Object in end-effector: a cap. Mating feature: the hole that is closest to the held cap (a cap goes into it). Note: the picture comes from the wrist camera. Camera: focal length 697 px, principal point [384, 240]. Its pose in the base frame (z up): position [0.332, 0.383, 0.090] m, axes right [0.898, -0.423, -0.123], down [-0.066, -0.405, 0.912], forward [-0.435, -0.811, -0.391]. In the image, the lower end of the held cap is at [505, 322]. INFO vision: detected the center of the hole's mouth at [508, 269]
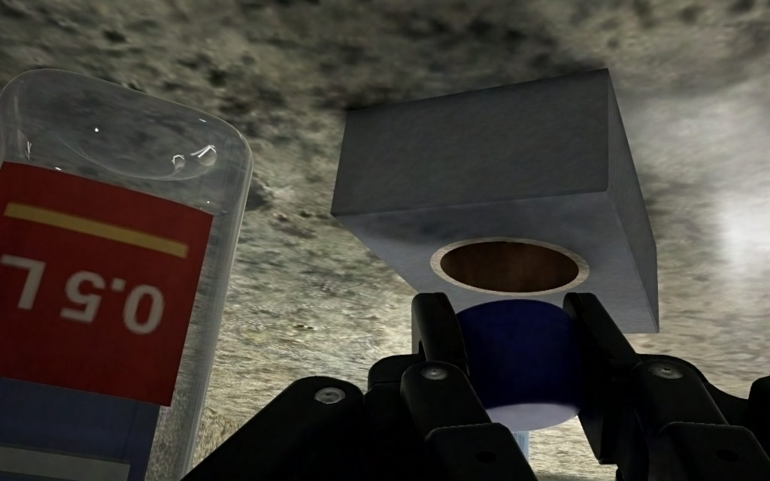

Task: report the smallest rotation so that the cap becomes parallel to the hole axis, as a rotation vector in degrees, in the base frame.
[1, -10, 0]
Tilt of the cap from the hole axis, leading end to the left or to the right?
left
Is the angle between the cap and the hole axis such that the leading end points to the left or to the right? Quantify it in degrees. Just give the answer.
left, 9 degrees
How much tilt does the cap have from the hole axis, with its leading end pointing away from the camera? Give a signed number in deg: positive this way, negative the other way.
4
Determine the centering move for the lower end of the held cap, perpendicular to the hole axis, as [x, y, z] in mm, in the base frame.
[0.1, 0.2, 0.0]
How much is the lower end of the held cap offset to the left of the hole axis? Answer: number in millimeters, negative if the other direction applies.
0.0
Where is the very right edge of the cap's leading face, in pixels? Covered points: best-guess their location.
[570, 317]
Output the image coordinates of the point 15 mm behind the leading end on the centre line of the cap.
[512, 384]
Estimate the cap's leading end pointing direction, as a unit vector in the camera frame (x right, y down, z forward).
[-0.02, -0.88, 0.47]
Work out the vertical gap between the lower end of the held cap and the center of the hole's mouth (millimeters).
13.2 mm
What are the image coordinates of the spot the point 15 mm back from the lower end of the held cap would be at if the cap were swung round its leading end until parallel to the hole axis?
[501, 385]
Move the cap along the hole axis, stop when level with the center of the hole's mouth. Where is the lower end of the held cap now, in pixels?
[508, 269]
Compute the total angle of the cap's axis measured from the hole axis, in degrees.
10 degrees
